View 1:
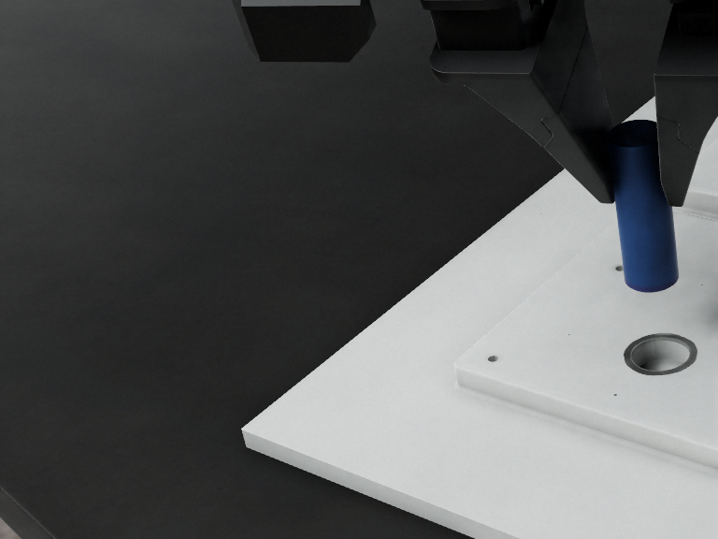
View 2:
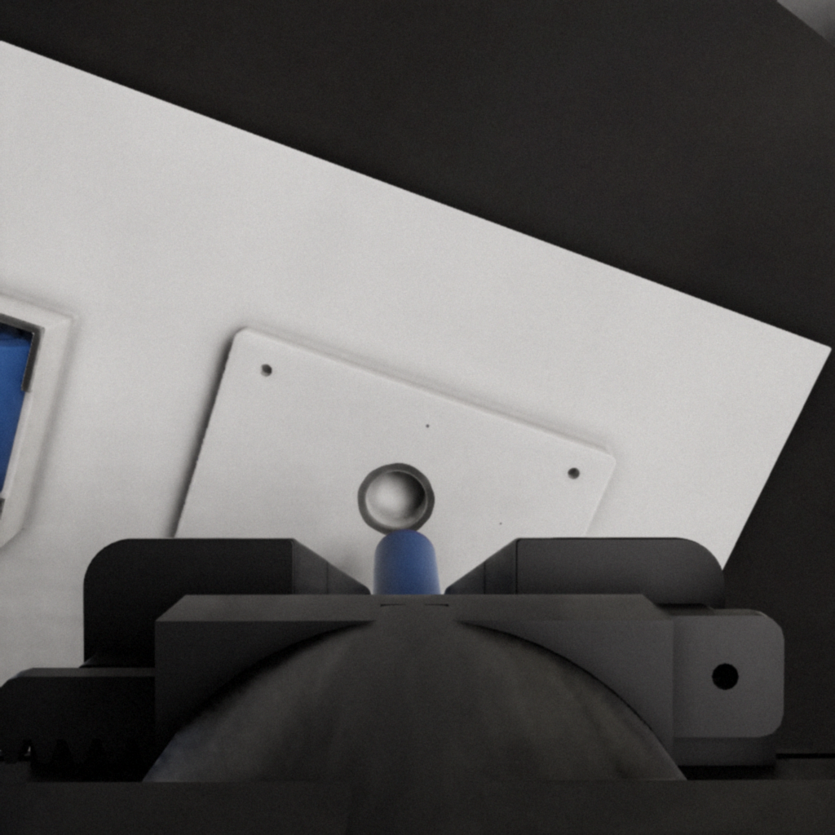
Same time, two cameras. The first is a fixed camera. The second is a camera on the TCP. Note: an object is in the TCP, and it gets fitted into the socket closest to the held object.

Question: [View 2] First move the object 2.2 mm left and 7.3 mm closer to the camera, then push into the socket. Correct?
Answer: Yes. It's already straight, so go ahead.
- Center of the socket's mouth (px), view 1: x=660, y=354
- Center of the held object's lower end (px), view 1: x=651, y=278
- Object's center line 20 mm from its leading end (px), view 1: x=646, y=221
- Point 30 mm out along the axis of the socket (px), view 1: x=652, y=269
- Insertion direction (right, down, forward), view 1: [0.17, 0.85, 0.50]
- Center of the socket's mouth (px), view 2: x=395, y=499
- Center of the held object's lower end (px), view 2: x=405, y=557
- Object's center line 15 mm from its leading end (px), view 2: x=405, y=583
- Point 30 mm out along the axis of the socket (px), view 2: x=396, y=544
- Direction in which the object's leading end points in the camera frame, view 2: [-0.03, -0.24, 0.97]
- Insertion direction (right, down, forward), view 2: [-0.03, -0.26, 0.96]
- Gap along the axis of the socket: 22.1 mm
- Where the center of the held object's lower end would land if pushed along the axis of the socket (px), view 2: x=404, y=523
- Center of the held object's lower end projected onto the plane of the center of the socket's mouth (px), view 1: x=657, y=340

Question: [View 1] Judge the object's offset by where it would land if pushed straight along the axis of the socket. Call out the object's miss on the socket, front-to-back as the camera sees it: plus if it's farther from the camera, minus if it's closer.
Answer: +7.6 mm

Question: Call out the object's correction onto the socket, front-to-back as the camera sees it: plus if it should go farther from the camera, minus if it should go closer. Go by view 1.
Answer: -7.6 mm
